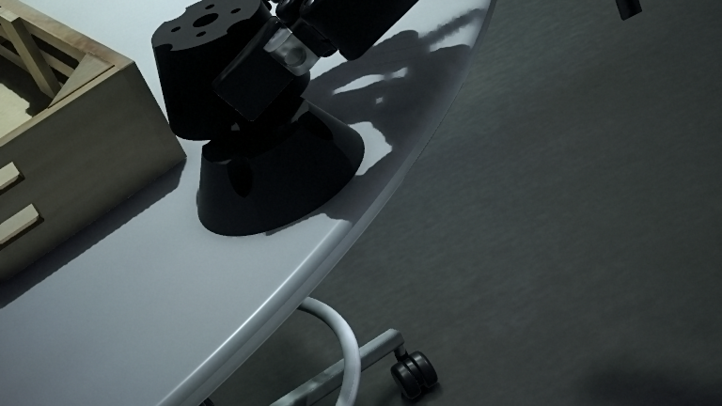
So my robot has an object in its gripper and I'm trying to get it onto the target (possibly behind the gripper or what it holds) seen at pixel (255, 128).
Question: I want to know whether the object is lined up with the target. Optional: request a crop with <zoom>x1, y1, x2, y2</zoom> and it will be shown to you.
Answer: <zoom>100, 0, 370, 270</zoom>
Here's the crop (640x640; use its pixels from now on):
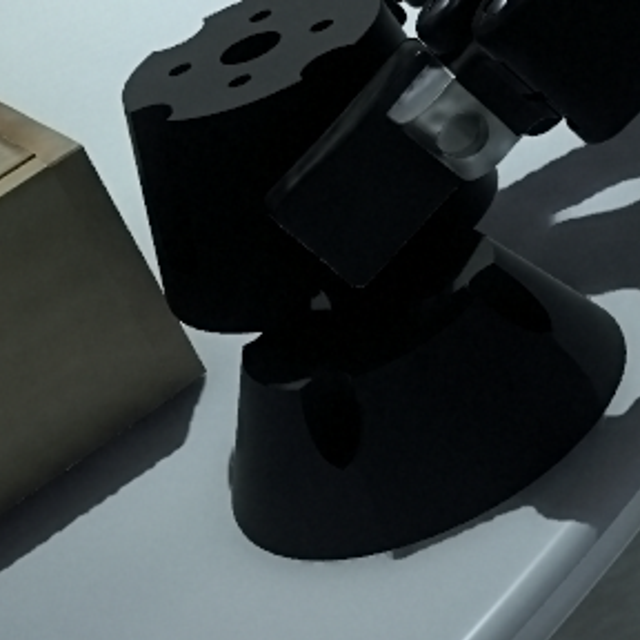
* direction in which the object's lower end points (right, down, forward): [0.33, 0.81, 0.50]
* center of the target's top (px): (367, 304)
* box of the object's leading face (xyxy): [167, 140, 498, 333]
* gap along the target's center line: 3.0 mm
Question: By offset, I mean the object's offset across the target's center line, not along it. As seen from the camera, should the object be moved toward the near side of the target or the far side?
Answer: near
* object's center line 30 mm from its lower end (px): (266, 85)
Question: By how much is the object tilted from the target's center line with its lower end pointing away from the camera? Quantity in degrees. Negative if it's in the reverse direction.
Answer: 0
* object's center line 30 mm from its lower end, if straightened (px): (258, 90)
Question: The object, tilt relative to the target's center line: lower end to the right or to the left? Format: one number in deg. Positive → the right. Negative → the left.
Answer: -3
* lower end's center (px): (331, 233)
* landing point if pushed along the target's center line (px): (339, 247)
